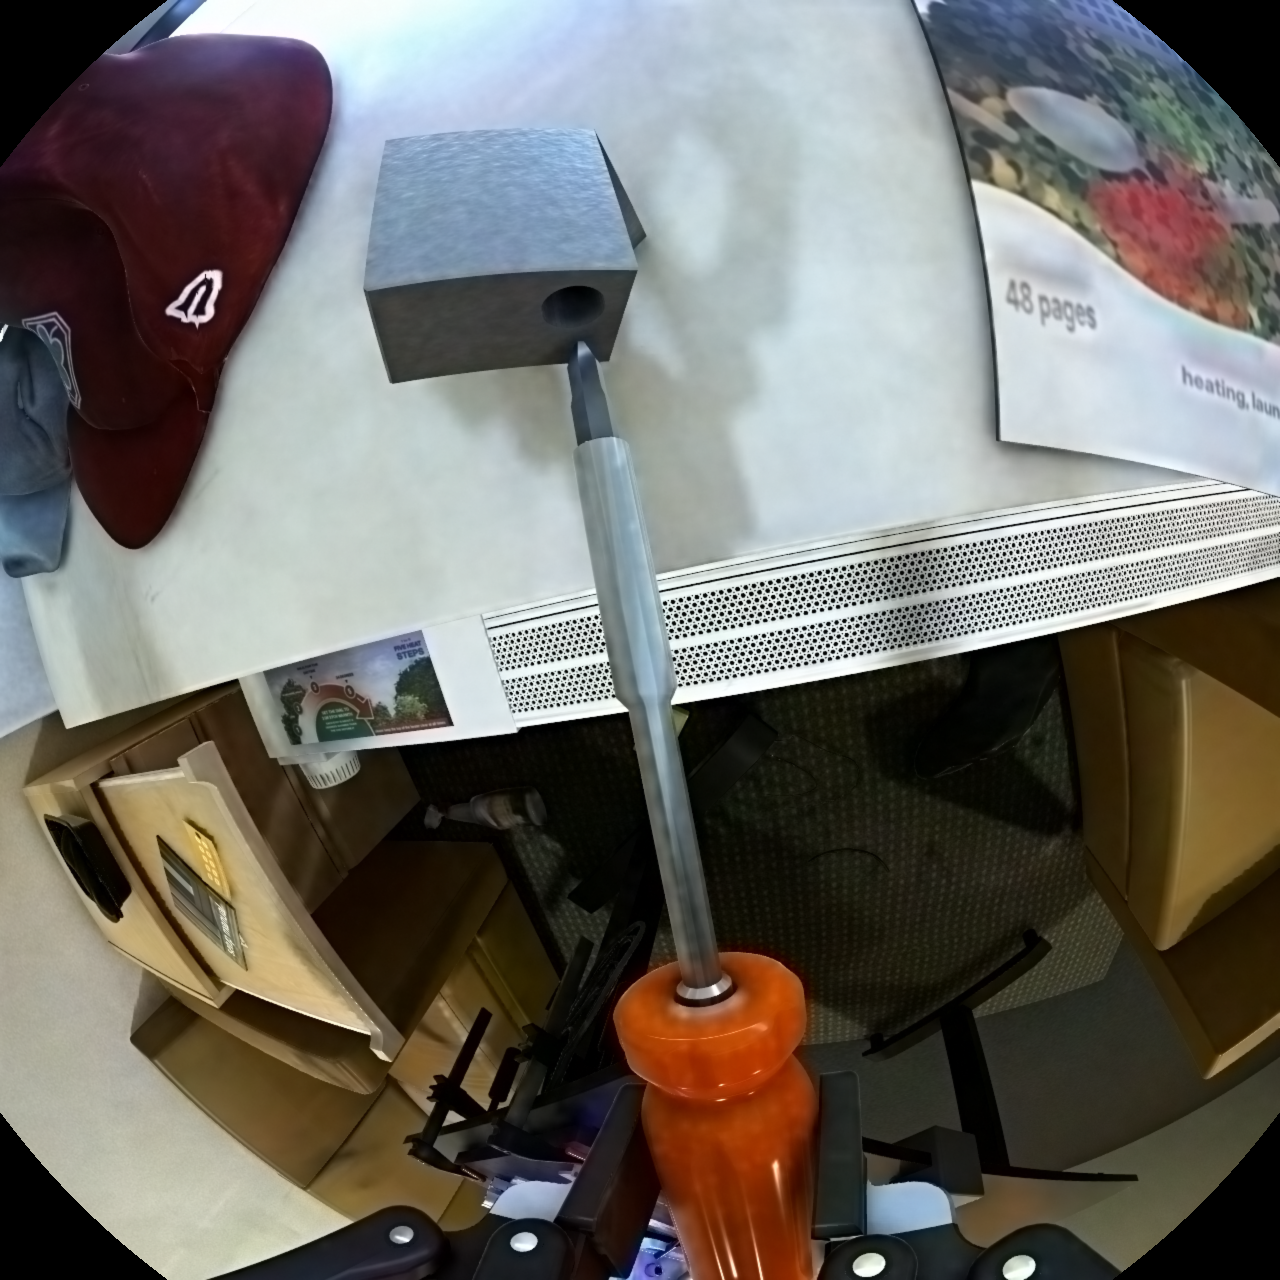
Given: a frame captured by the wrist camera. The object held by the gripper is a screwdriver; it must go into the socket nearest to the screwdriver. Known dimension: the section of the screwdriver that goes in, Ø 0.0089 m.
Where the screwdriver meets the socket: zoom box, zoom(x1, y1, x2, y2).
zoom(450, 250, 730, 530)
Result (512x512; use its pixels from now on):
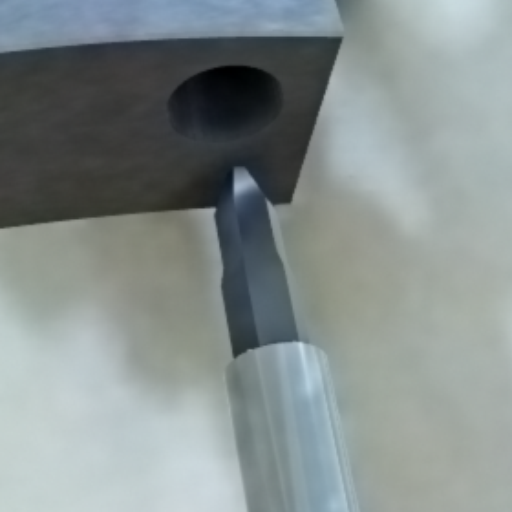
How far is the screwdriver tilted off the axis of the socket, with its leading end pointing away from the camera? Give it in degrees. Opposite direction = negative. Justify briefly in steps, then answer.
Leading end at (237, 172)
30 mm back along its center line: (291, 456)
If it were straight, that would be at (293, 456)
The difference has a component of 0.7 px closer to the camera
At about 4.38 px/mm, that's 0.7 / 4.38 = 0.2 mm
Its tail end leans asin(0.2 / 30) = 0° that way
Final answer: 0
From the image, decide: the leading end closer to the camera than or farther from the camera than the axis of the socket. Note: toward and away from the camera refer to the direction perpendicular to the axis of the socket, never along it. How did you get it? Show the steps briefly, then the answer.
Leading end at (237, 172), socket at (225, 105)
Gap along the axis ≈ 1.4 mm
Pushed straight in, it lands at (235, 161)
Its miss has a component of 57.3 px farther from the camera
Scale that way ≈ 6.75 px/mm
Offset = 57.3 / 6.75 = 8.5 mm
Final answer: Farther
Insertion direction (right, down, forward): [-0.19, -0.97, 0.11]
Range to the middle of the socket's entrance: 9.2 cm
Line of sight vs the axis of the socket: 48°
